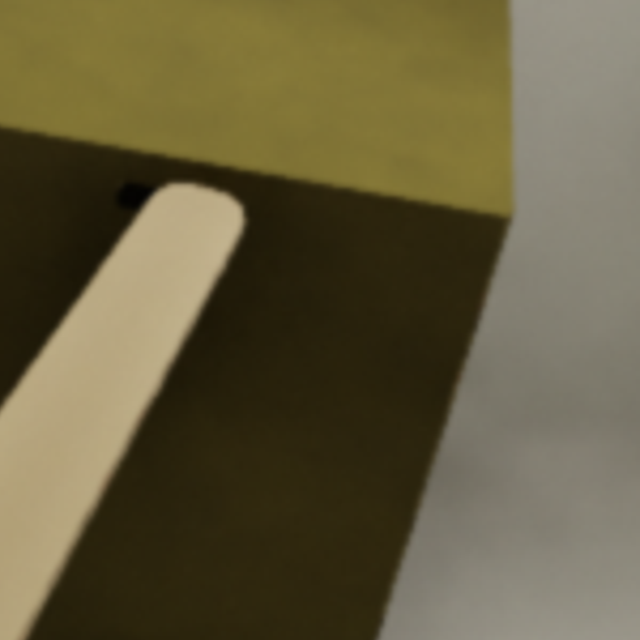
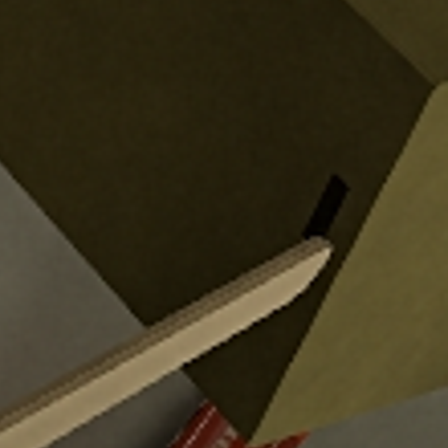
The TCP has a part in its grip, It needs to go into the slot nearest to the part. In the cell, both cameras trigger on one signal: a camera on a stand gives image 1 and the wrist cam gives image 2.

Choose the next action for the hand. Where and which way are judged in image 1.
Swing the part's back end 8.0° right and 15.6° farther from the camera, pivoting on its leading end. Twist it 4.5° counterclockwise, as seen from its back end. Move the part 2 mm left and 3 mm farther from the camera. Then guide it straight in.
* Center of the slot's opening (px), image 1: (168, 202)
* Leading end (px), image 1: (207, 198)
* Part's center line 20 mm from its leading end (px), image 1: (120, 338)
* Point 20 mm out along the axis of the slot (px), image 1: (109, 431)
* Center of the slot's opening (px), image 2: (325, 211)
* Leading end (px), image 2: (316, 260)
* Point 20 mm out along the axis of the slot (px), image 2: (147, 253)
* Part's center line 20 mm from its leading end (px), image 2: (201, 326)
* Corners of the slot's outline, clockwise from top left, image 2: (334, 170), (350, 187), (317, 252), (301, 235)
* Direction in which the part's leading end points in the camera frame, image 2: [0.40, -0.02, 0.92]
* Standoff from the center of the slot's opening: 2 mm
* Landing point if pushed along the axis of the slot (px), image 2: (334, 256)
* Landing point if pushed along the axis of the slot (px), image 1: (212, 177)
